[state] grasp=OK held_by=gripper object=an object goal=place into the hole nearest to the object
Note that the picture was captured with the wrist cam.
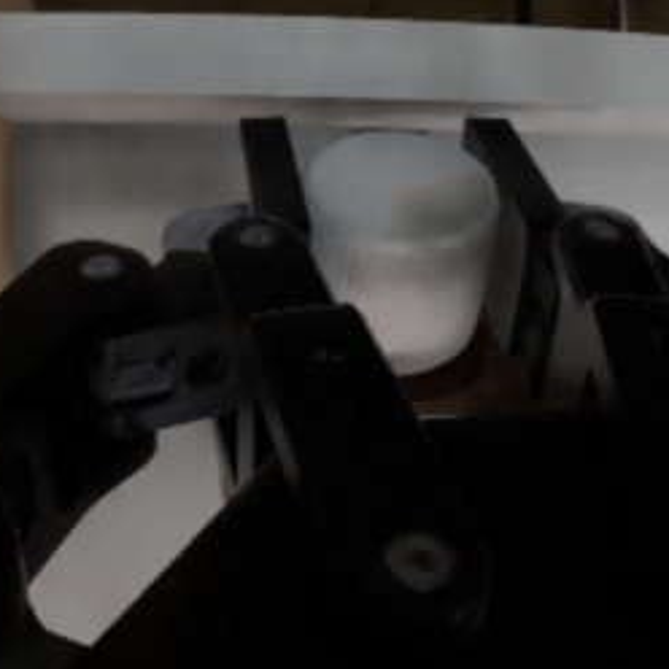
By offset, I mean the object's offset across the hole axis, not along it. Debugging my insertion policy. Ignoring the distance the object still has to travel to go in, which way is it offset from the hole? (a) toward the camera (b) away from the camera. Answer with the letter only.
b
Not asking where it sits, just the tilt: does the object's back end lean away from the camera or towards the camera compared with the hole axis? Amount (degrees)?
Towards, 8 degrees
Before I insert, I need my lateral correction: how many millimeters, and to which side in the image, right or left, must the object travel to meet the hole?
2.8 mm, right
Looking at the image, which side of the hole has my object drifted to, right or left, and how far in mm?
Left, 2.8 mm
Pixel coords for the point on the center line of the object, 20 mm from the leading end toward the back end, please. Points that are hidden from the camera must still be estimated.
(392, 201)
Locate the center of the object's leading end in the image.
(380, 306)
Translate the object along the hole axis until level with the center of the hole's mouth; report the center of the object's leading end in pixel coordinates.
(377, 324)
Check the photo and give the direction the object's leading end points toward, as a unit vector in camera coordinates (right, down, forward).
[0.02, 0.82, 0.58]
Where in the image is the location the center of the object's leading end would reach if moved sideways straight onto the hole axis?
(396, 318)
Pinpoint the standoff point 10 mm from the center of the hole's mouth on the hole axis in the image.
(401, 282)
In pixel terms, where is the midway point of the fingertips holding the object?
(370, 175)
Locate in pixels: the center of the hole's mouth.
(394, 337)
